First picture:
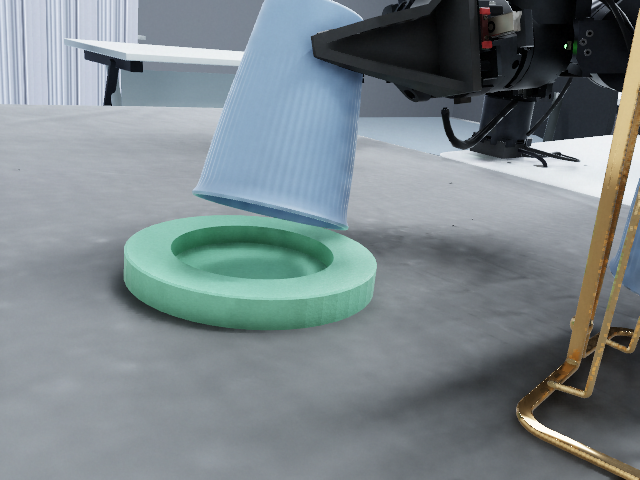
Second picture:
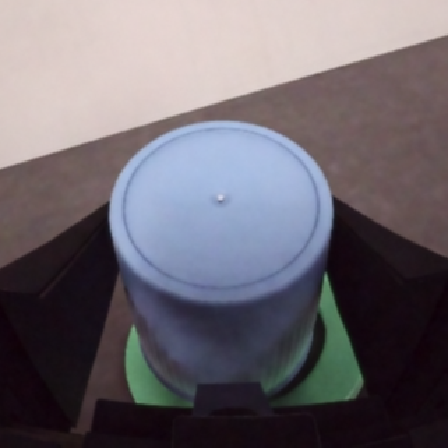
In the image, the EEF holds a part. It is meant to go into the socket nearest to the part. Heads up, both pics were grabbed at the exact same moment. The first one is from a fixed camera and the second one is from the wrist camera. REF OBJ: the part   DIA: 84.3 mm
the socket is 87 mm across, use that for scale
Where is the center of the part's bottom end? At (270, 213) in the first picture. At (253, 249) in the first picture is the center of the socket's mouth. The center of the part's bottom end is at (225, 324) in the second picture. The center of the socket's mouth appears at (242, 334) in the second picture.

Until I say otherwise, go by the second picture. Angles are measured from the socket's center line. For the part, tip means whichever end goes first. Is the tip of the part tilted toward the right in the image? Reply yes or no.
no
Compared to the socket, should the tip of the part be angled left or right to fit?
Right.
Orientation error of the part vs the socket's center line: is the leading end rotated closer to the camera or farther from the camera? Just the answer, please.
Farther
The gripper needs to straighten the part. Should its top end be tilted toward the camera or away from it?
away
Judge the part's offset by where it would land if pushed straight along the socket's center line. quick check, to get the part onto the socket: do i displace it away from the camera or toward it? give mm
away from the camera, 4.6 mm
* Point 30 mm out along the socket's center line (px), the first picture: (257, 195)
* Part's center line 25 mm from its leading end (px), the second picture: (224, 307)
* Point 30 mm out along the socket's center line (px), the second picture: (229, 303)
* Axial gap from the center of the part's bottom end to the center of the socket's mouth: 21.2 mm
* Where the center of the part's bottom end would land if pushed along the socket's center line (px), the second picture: (234, 344)
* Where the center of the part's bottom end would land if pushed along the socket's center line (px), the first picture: (267, 251)
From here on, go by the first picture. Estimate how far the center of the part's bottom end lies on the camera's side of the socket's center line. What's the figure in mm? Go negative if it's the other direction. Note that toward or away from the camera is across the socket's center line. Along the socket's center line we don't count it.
0.9
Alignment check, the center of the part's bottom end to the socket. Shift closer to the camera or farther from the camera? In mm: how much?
0.9 mm farther
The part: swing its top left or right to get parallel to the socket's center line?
Left
